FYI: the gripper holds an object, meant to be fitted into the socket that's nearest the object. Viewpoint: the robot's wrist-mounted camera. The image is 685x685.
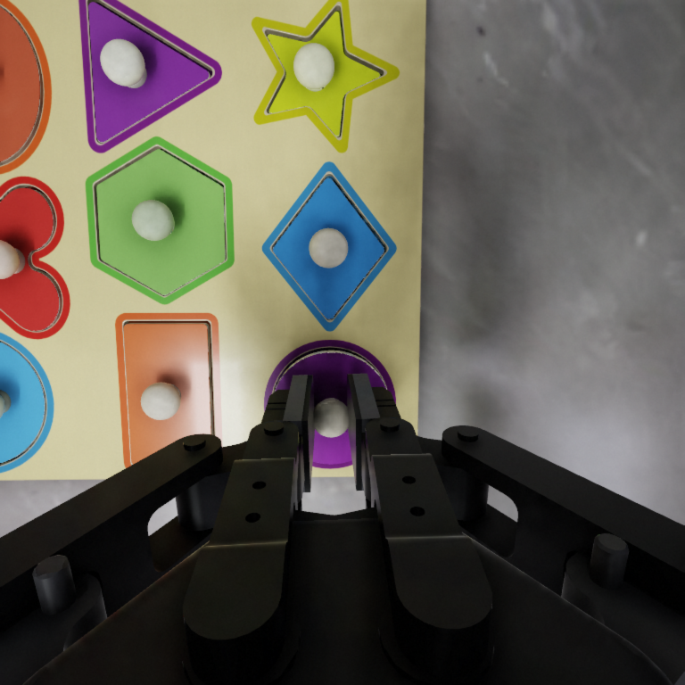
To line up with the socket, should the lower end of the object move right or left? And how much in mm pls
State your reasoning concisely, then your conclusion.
Leading end at (331, 406), socket at (330, 405)
Gap along the axis ≈ 3.4 mm
Pushed straight in, it lands at (331, 404)
Its miss has a component of 0.9 px right
Scale that way ≈ 2.7 px/mm
Offset = 0.9 / 2.7 = 0.3 mm
Final answer: left, 0.3 mm

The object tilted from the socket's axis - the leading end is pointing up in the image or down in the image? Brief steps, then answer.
Leading end at (331, 406)
10 mm back along its center line: (331, 417)
If it were straight, that would be at (331, 414)
The difference has a component of 2.6 px down in the image
At about 2.84 px/mm, that's 2.6 / 2.84 = 0.9 mm
Its rear end leans asin(0.9 / 10) = 5° that way, so its leading end points up in the image
Final answer: up
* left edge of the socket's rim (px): (271, 405)
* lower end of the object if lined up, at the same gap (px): (330, 407)
